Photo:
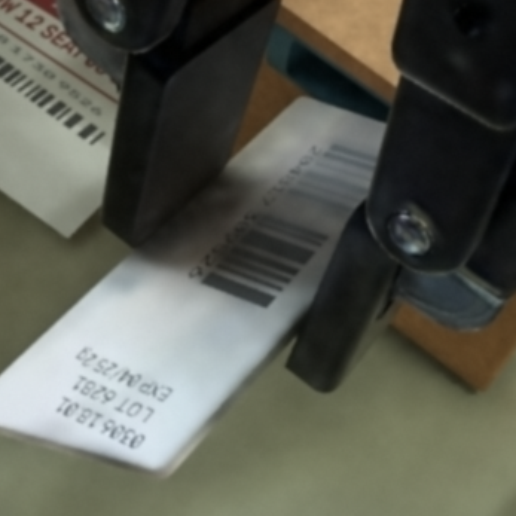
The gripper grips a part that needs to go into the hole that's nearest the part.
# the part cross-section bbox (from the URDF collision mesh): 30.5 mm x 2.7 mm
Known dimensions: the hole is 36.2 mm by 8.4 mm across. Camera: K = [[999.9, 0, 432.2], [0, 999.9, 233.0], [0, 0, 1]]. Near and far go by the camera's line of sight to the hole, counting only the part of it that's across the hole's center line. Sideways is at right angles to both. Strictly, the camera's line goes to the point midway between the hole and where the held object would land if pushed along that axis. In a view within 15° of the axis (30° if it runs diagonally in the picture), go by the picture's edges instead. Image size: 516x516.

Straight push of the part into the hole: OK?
Not yet. Roll the part 23.8 degrees clockwise, as seen from its rear end. Then push it straight in.

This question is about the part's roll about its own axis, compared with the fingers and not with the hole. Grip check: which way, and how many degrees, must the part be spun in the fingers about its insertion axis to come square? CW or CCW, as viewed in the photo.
CW 26.2°

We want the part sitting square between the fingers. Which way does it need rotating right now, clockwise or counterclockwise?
It needs rotating clockwise, by 26.2°.

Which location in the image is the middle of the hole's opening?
(376, 119)

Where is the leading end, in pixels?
(377, 124)

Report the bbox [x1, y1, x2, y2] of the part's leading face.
[300, 93, 459, 157]

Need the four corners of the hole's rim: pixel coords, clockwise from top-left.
(292, 37), (475, 170), (460, 200), (284, 72)

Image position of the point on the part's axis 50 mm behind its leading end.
(160, 335)

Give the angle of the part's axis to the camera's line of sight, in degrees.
51.5 degrees

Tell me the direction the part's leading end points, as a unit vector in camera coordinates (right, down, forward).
[0.53, -0.61, 0.59]

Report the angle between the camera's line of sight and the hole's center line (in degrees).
51.9 degrees

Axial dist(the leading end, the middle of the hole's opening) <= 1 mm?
yes

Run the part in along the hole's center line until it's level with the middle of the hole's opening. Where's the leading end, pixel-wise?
(380, 121)

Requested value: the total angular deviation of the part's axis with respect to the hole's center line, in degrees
0.9 degrees
